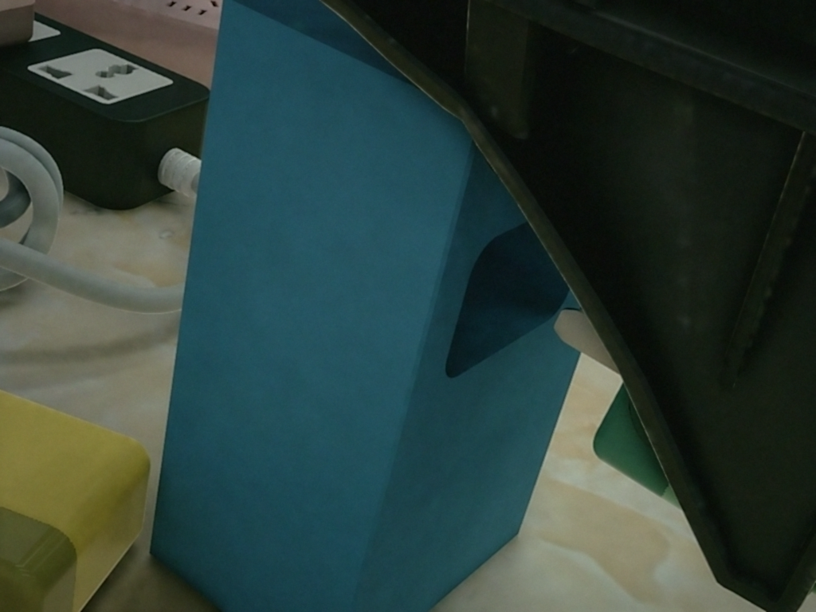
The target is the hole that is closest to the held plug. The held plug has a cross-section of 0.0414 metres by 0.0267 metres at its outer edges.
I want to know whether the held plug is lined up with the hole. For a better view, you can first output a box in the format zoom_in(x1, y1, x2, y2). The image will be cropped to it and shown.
zoom_in(360, 130, 660, 430)
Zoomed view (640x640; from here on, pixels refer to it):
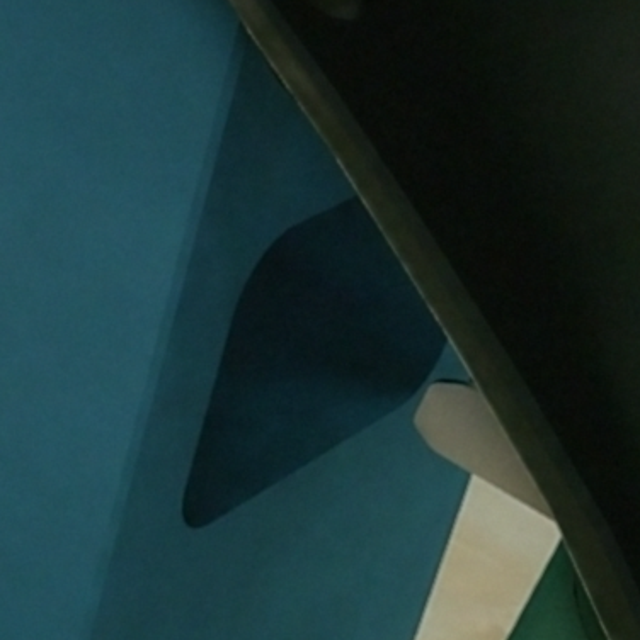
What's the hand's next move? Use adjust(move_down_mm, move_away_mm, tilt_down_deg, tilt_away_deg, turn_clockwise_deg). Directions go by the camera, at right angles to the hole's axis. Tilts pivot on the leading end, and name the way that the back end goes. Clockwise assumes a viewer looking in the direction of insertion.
adjust(-0.1, 0.1, -2, -8, -7)
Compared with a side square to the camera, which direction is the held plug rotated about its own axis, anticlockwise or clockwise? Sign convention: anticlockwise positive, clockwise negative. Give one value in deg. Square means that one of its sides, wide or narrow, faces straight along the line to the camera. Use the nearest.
23
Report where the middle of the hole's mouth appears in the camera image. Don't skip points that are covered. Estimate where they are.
(352, 323)
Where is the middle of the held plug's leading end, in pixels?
(451, 378)
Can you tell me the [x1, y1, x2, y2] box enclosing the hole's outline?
[167, 116, 522, 549]
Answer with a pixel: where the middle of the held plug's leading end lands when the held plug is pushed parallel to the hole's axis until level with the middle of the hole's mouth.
(351, 324)
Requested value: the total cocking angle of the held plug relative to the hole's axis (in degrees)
8°
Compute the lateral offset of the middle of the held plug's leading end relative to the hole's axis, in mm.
0.1 mm
